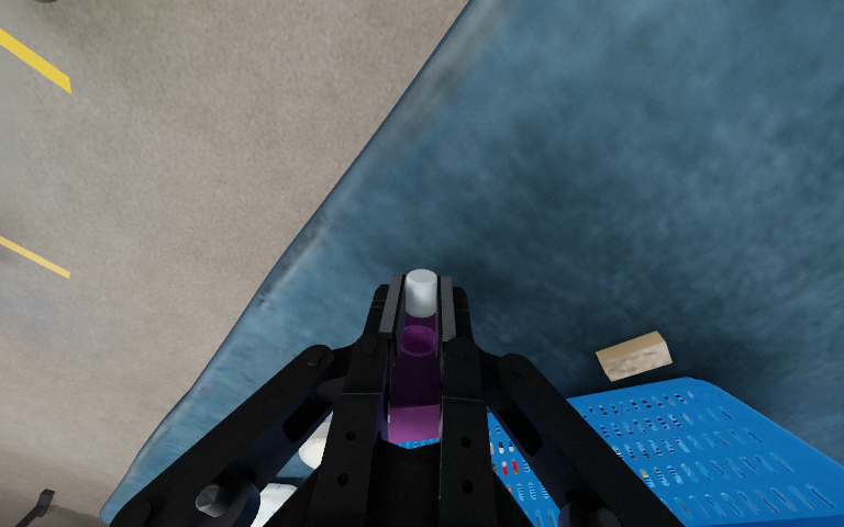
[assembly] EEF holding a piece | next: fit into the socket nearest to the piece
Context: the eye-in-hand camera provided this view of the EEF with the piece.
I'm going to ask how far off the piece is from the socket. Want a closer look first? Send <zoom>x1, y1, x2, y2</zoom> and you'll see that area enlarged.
<zoom>370, 240, 520, 390</zoom>
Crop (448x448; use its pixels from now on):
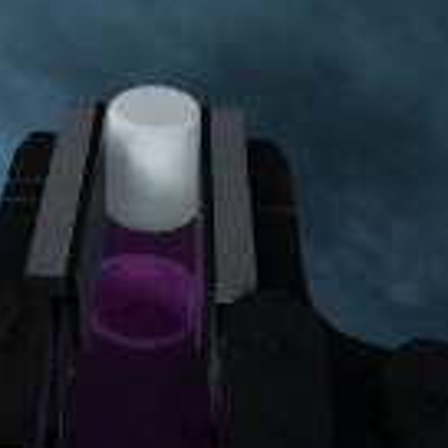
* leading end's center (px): [151, 201]
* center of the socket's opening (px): [142, 297]
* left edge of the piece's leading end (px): [103, 198]
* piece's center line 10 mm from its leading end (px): [153, 152]
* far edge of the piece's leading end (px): [153, 172]
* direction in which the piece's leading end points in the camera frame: [-0.04, 0.88, 0.48]
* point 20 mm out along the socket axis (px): [148, 214]
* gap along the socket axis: 24.9 mm
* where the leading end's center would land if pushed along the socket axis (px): [143, 307]
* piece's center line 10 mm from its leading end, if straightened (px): [155, 152]
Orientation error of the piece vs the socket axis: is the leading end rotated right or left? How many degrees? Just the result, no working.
2 degrees right
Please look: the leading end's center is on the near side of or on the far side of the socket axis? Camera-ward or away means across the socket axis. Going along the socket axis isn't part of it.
near side
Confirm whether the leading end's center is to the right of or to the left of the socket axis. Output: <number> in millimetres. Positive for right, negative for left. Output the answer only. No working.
0.3
